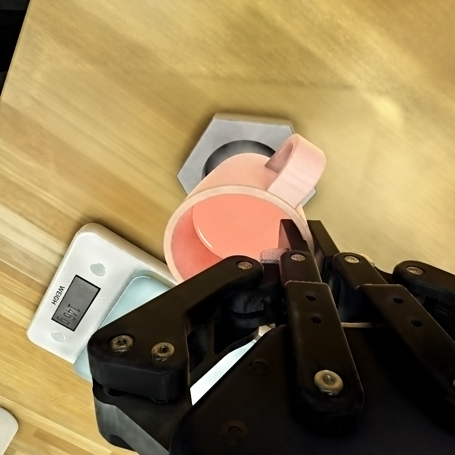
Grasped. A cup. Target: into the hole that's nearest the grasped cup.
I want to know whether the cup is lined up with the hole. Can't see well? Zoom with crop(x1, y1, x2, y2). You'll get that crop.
crop(120, 90, 340, 310)
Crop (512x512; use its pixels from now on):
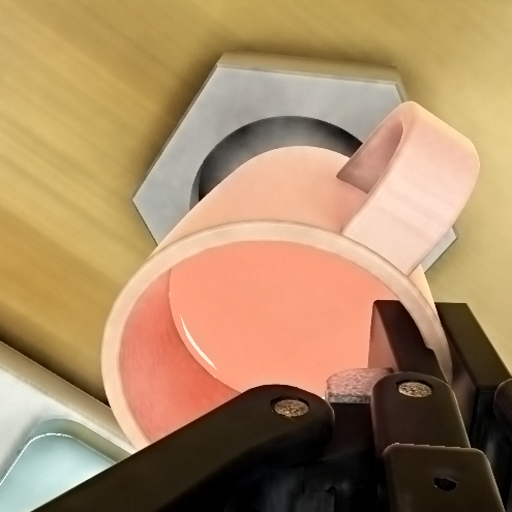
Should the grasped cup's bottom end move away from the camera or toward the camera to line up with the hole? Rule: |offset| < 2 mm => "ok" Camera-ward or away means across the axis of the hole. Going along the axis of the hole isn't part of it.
away
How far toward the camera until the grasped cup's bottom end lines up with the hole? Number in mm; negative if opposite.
-2.4
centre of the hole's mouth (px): (291, 218)
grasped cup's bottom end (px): (302, 236)
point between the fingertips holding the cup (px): (416, 345)
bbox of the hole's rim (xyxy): [189, 116, 396, 309]
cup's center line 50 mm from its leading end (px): (281, 339)
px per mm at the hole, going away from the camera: 3.5
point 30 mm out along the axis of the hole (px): (278, 268)
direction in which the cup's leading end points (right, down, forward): [0.14, -0.49, 0.86]
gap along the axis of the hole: 14.8 mm
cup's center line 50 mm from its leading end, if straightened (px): (280, 340)
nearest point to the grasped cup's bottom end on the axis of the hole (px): (285, 241)
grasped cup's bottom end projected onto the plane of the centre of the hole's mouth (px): (307, 213)
